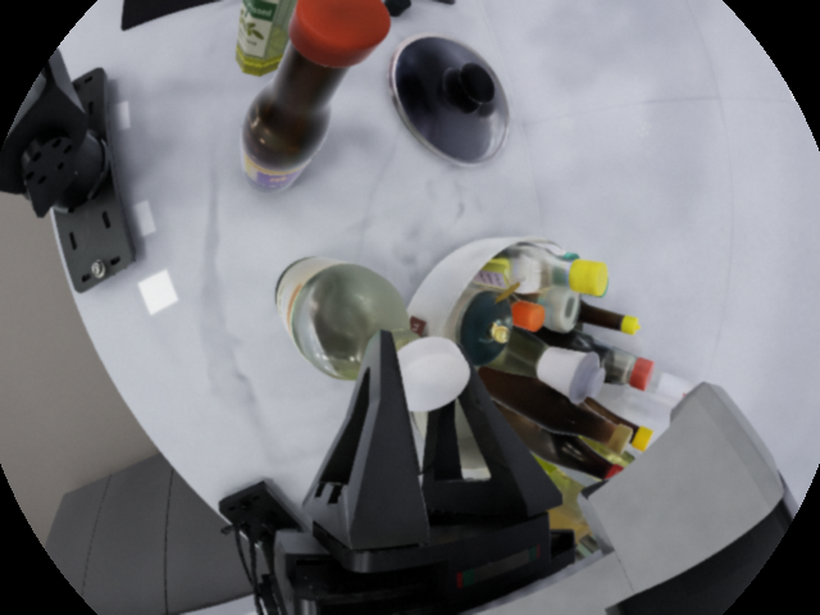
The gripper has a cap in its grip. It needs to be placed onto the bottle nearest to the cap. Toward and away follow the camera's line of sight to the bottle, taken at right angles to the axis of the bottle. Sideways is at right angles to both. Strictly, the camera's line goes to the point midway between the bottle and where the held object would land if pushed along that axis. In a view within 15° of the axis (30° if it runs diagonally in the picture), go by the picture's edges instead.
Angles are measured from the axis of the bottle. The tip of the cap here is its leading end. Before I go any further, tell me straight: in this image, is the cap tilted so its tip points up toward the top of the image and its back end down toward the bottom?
Yes
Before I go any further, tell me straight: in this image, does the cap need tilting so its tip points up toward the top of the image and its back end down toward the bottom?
No
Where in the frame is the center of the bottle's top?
(406, 361)
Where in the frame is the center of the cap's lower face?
(423, 366)
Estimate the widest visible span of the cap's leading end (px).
77 px
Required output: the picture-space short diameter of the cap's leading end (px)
53 px
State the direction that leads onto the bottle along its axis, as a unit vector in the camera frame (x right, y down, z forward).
[-0.52, -0.20, 0.83]
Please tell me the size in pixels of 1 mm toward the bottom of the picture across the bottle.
2.3
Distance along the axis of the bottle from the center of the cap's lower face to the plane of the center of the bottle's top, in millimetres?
12.4 mm
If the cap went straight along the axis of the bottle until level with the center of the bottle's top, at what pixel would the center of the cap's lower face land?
(407, 356)
